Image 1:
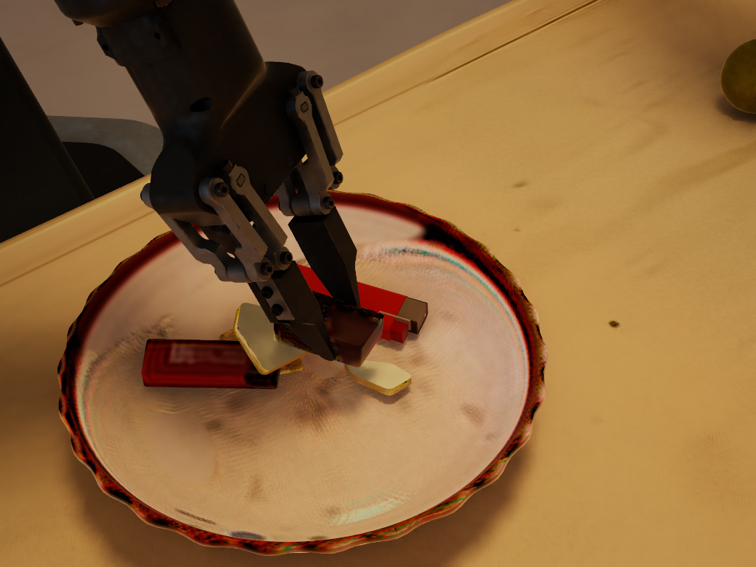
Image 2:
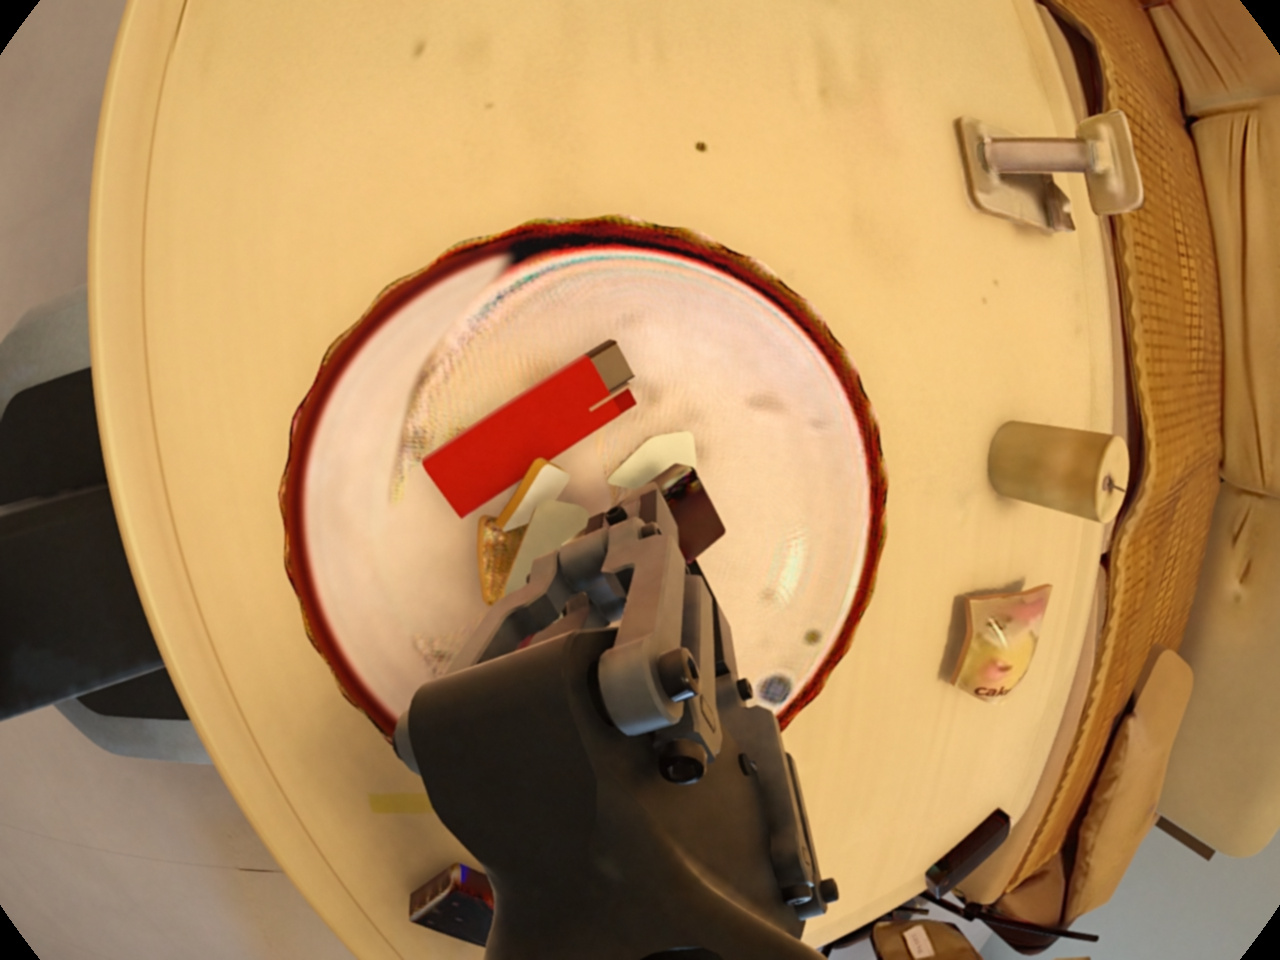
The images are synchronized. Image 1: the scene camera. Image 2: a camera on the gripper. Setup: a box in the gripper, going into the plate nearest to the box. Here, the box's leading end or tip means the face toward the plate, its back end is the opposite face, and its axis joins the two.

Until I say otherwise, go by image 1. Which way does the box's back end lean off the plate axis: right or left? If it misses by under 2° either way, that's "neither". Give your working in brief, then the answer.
Leading end at [325, 335]
10 mm back along its center line: [326, 320]
If it were straight, that would be at [324, 320]
The difference has a component of 1.4 px right
At about 2.15 px/mm, that's 1.4 / 2.15 = 0.7 mm
Its back end leans asin(0.7 / 10) = 4° that way, so its leading end points left
Answer: right

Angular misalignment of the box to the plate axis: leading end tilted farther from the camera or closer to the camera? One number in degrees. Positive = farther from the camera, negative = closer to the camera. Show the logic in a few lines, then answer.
If it were straight, the box would be seen about 46° from end-on
It's seen about 44° from end-on
Its back end leans 46 - 44 = 2° closer to the camera, so its leading end points farther from the camera
Answer: 2
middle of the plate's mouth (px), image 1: [304, 342]
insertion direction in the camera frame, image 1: [0.01, 0.75, 0.66]
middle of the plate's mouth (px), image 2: [622, 557]
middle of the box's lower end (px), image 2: [641, 535]
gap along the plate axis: 3.9 mm
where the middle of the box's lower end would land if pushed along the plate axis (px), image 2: [638, 532]
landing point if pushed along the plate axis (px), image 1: [326, 341]
